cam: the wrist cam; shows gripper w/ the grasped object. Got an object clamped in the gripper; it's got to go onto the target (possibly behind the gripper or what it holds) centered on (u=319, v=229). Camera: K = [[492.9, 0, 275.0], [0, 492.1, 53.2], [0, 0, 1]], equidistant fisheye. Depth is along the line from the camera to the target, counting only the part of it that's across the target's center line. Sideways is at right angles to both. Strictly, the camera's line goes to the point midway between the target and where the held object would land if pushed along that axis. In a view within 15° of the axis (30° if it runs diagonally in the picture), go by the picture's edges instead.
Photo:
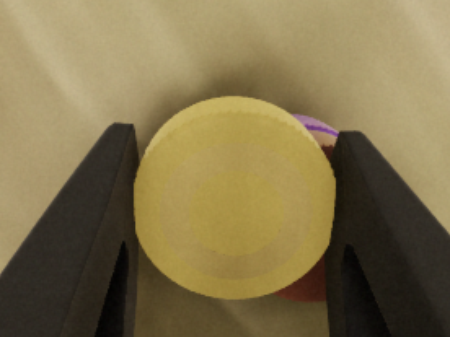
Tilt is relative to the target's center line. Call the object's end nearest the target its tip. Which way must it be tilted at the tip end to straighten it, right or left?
left
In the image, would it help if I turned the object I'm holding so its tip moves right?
No
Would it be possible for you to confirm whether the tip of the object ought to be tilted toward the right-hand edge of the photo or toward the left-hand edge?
It ought to be tilted toward the left-hand edge.
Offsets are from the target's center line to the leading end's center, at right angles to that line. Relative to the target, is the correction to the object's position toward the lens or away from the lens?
Away from the lens
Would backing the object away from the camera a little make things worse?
No
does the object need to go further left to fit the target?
no
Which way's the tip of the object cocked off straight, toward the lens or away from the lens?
Toward
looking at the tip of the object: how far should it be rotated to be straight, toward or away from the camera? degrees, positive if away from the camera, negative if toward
+5.5°
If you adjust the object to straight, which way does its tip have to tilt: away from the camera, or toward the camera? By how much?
Away from the camera, 5.5 degrees
